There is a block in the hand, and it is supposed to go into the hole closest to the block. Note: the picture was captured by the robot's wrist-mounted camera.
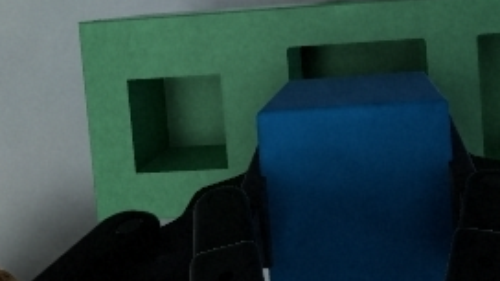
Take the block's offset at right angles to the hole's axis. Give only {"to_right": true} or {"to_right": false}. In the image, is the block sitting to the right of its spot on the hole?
{"to_right": true}

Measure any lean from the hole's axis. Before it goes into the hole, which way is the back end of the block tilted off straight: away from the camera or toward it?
The back end is tilted 2° toward the camera.

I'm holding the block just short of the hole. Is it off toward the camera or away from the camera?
It's off away from the camera.

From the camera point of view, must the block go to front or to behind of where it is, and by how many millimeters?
To front, 11 mm

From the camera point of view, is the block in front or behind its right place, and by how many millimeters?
Behind, 11 mm
